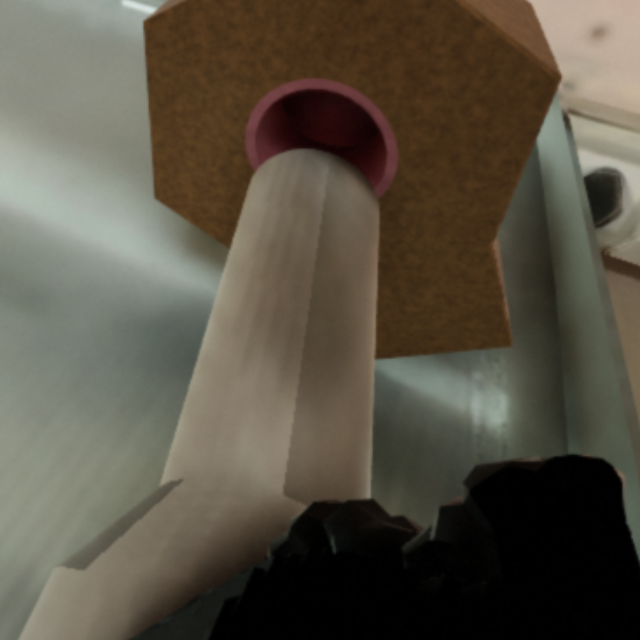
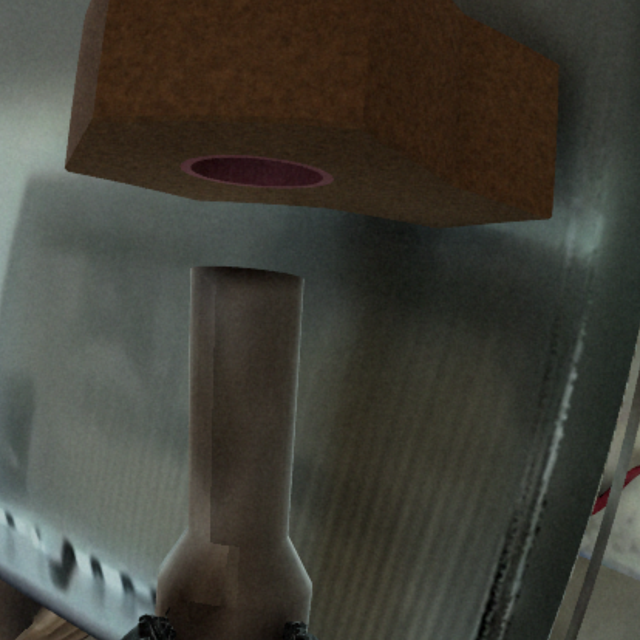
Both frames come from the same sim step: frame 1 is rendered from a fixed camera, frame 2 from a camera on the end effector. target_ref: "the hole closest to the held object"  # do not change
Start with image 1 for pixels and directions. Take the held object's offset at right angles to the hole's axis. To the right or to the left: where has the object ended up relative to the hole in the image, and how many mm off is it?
To the right, 1.1 mm

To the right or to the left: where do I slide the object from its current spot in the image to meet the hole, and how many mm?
To the left, 1.1 mm

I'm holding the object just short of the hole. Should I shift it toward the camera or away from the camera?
I should shift it away from the camera.

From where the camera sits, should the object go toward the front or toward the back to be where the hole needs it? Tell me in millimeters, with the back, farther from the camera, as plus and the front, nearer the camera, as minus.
+1.7 mm

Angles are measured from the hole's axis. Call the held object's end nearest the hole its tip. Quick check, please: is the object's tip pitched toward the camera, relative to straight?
No

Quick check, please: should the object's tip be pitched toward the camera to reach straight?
Yes
